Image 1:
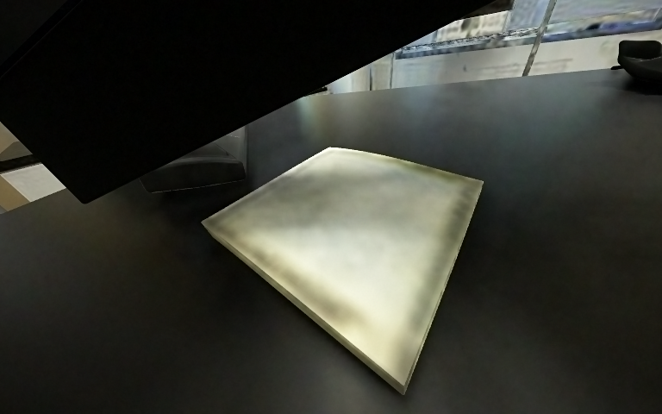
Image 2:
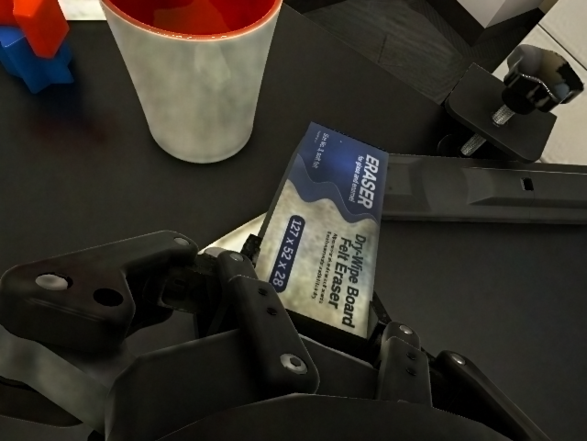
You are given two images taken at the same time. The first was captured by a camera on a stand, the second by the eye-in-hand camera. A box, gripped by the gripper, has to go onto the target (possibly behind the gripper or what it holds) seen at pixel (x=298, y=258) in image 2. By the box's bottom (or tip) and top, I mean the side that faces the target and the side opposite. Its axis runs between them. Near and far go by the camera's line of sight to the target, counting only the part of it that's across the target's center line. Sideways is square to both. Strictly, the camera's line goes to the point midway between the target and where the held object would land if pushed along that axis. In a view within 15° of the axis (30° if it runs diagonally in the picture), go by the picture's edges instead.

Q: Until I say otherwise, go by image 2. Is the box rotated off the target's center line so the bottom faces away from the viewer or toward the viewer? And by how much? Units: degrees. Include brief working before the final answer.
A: Bottom at [310, 238]
20 mm back along its center line: [322, 215]
If it were straight, that would be at [318, 223]
The difference has a component of 9.7 px away from the viewer
At about 1.75 px/mm, that's 9.7 / 1.75 = 5.5 mm
Its top leans asin(5.5 / 20) = 16° that way, so its bottom points toward the viewer
=> toward, 16°
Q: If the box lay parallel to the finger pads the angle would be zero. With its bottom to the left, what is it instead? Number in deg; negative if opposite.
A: -3
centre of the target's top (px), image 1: [320, 188]
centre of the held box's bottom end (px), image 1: [301, 95]
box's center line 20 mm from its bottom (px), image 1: [264, 12]
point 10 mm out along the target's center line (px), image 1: [316, 165]
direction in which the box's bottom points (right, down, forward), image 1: [0.39, 0.77, 0.50]
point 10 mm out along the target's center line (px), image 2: [301, 253]
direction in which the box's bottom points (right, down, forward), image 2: [-0.29, 0.62, 0.73]
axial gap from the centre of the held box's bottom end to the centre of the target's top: 33.1 mm
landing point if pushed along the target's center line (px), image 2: [298, 258]
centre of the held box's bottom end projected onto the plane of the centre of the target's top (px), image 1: [319, 188]
